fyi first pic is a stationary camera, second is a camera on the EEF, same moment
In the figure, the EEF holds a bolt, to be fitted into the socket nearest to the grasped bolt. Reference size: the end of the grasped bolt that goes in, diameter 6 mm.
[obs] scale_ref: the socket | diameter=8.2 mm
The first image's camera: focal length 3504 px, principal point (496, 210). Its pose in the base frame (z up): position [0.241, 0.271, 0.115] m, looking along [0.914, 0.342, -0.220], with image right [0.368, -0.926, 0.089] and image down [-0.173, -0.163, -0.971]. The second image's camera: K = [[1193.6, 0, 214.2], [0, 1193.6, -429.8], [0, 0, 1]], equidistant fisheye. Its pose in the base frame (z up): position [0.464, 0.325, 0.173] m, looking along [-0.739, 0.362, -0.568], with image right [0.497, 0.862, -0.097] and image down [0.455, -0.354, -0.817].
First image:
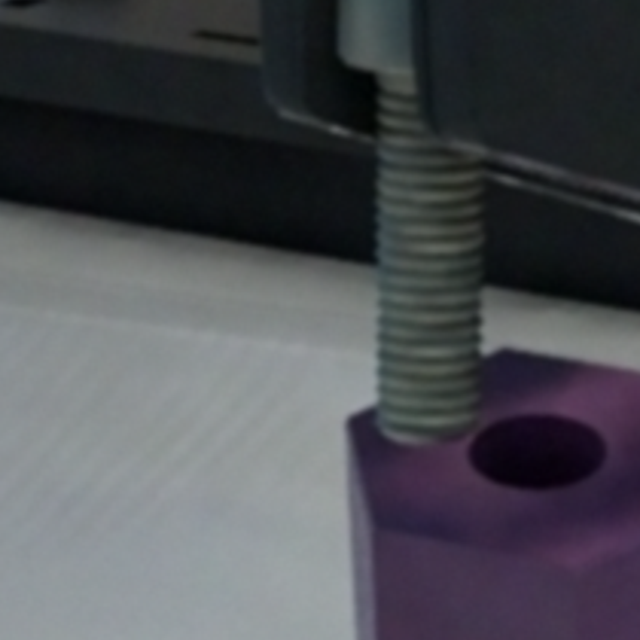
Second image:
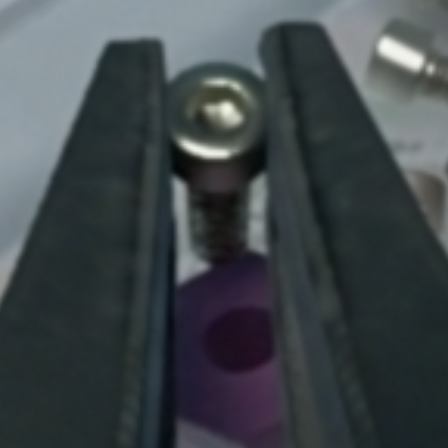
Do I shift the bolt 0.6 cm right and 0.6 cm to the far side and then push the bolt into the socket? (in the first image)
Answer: No. Tilt the bolt's tail end 2 degrees left and 19 degrees to the near side, pivoting on its leading end. Then make that move, and push it straight in.
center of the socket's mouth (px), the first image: (537, 451)
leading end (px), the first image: (428, 434)
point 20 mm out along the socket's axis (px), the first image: (530, 148)
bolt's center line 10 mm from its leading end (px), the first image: (430, 259)
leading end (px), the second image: (219, 242)
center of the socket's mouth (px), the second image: (243, 339)
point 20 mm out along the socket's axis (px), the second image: (190, 219)
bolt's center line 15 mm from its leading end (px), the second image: (218, 174)
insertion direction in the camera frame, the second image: [0.24, 0.92, 0.32]
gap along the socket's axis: 0.5 cm
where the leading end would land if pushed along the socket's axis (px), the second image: (232, 272)
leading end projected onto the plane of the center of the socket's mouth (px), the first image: (431, 515)
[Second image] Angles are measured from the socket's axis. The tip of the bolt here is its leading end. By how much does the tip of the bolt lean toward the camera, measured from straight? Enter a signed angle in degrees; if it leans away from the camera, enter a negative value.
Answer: -17°
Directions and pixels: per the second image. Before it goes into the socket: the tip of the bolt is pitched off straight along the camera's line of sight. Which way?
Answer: Away from the lens
